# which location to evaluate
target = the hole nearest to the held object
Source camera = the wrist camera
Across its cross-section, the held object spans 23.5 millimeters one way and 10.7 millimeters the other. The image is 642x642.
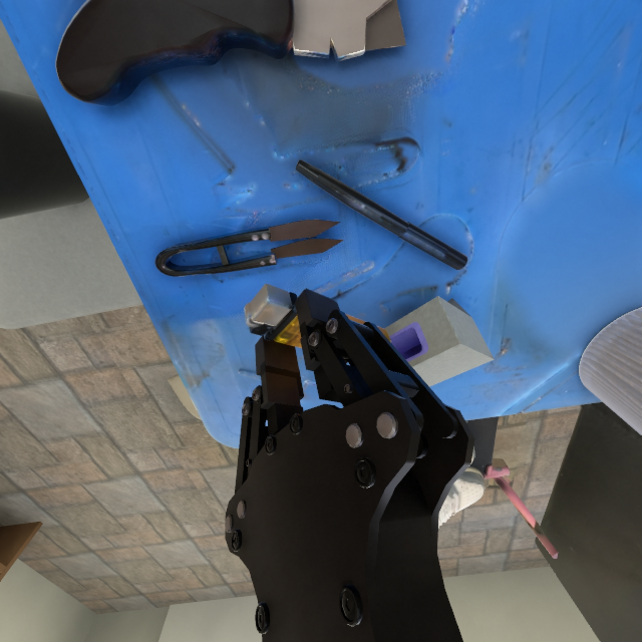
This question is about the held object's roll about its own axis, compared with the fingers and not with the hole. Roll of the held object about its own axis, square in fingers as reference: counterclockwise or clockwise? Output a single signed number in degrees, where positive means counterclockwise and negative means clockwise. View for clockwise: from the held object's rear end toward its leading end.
-2
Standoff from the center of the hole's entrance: 8.5 mm
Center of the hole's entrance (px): [397, 349]

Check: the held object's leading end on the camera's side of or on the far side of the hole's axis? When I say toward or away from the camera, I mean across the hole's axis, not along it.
Far side

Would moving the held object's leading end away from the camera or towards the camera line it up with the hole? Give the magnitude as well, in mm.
9.1 mm towards
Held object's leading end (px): [375, 346]
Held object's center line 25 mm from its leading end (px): [345, 337]
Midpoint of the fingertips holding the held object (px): [293, 319]

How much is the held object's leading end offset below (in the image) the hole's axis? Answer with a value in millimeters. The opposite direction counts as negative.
+2.7

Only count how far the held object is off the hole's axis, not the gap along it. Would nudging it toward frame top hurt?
No
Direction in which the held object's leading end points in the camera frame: [0.74, 0.25, 0.63]

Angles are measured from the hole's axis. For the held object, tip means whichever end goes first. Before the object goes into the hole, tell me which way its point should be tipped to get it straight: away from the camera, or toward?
Away

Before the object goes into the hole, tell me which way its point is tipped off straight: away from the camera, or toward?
Toward

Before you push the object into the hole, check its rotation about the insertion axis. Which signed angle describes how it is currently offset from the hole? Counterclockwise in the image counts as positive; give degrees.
+6°
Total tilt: 2°
